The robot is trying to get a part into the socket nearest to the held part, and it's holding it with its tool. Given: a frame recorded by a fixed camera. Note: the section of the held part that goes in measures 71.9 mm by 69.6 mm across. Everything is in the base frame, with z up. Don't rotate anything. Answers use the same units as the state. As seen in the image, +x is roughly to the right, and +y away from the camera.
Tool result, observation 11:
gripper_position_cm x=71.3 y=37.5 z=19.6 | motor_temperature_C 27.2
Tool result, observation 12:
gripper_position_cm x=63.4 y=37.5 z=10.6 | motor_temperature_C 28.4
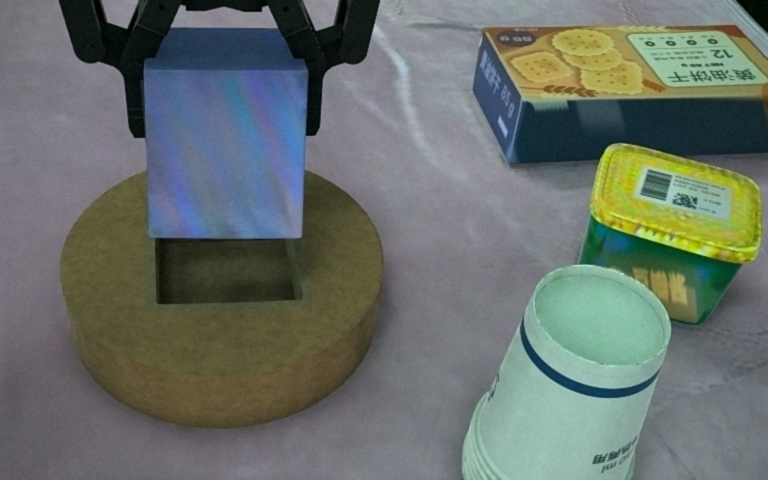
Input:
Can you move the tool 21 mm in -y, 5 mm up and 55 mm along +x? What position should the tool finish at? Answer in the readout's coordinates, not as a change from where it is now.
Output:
x=68.9 y=35.4 z=11.1

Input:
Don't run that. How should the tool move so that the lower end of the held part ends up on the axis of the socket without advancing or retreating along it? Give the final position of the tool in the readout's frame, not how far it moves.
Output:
x=63.4 y=37.9 z=10.6
